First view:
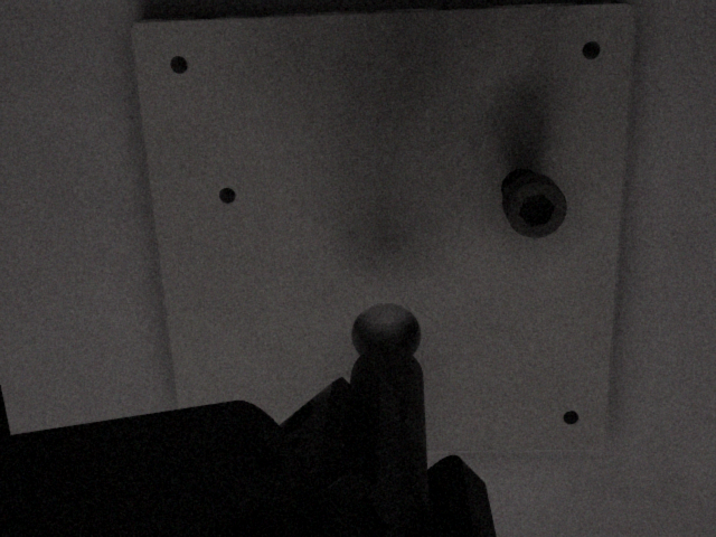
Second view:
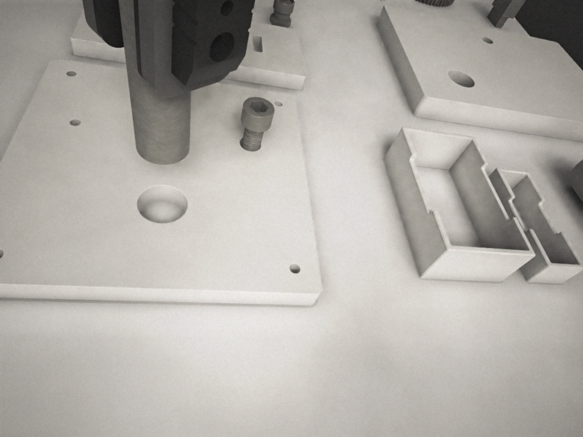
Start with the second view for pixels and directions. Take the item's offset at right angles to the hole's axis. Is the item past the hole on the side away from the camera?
Yes
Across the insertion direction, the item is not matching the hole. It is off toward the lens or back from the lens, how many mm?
Back from the lens, 1.5 mm.
